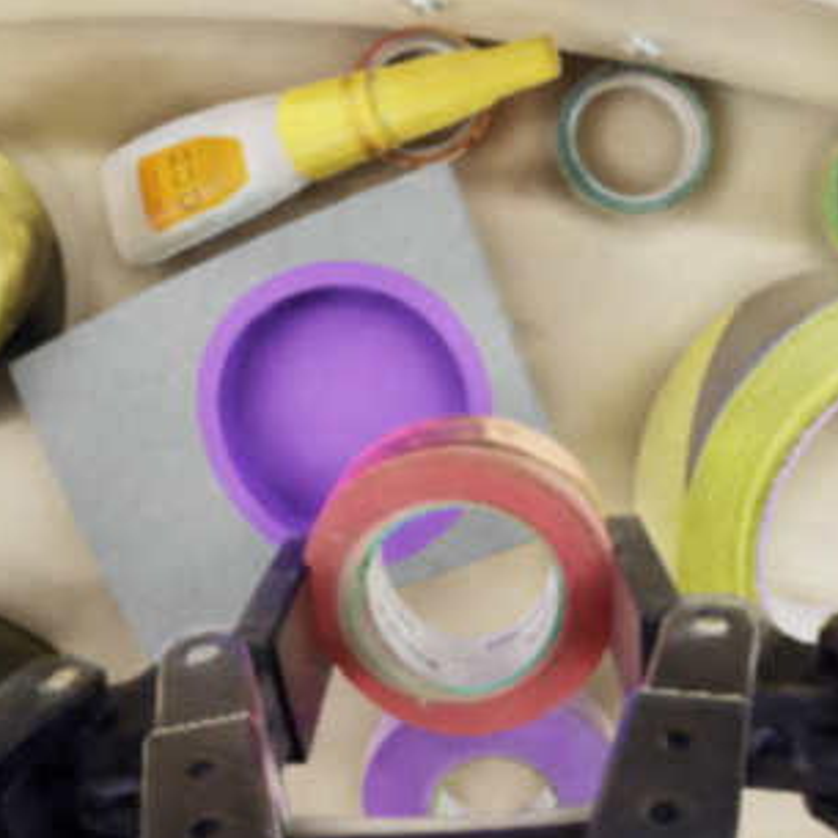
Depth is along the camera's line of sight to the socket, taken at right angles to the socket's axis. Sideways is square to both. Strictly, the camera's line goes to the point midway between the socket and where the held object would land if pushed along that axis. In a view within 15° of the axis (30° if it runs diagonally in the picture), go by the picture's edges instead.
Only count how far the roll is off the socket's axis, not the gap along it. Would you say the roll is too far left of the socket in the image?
No
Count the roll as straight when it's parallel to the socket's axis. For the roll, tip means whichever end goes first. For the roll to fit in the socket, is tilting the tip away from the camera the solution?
Yes
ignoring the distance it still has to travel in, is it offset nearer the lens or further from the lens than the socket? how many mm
further from the lens, 4 mm
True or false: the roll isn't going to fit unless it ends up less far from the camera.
True
